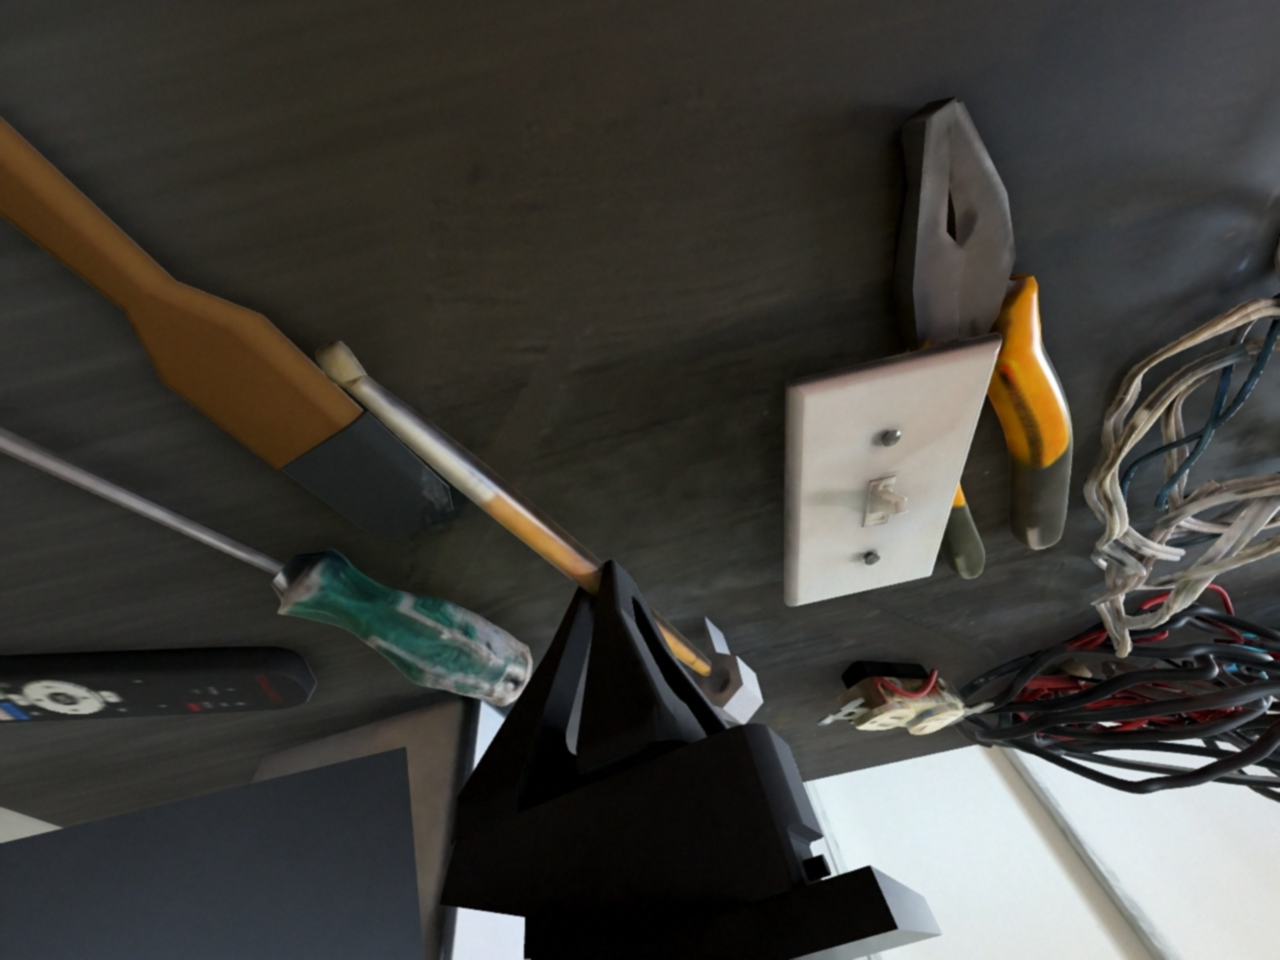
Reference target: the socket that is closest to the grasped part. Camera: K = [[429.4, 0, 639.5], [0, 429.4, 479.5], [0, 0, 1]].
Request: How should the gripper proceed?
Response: Tilt the grasped part's back end 7° away from the viewer, pivoting on its leading end. Move the grasped part 5.9 mm toward the viewer. Then guide it straight in.
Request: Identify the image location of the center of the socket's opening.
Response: (716, 678)
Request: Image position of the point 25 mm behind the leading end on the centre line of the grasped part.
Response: (685, 651)
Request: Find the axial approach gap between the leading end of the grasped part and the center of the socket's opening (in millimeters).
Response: 1.9
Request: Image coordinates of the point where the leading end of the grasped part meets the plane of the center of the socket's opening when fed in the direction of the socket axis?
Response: (709, 670)
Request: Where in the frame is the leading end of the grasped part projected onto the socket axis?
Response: (714, 676)
